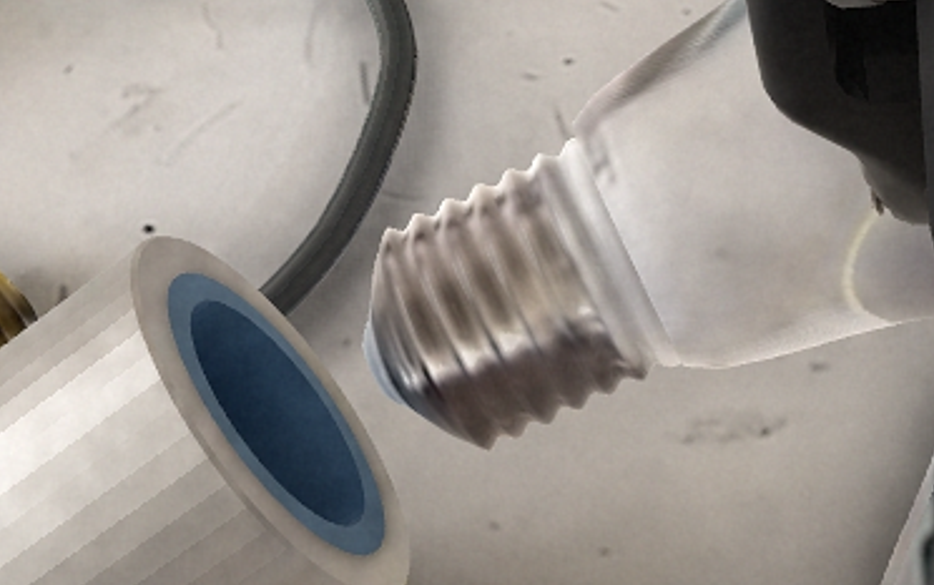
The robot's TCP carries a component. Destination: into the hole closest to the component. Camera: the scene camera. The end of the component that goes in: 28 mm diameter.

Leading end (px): (375, 370)
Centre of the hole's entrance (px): (280, 411)
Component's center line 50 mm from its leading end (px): (782, 179)
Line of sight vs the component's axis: 81°
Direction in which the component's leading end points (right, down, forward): [-0.90, 0.42, 0.11]
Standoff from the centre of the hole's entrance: 9.7 mm
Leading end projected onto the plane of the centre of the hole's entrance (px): (308, 417)
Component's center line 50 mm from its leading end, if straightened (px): (742, 110)
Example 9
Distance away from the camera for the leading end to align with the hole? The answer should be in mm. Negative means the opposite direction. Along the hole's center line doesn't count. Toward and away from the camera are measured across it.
-7.0
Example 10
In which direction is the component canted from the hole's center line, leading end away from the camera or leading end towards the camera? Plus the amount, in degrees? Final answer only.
Towards, 7°
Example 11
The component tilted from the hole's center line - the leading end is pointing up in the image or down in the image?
Up
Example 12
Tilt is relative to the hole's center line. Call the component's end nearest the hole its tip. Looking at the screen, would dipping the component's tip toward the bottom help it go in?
Yes
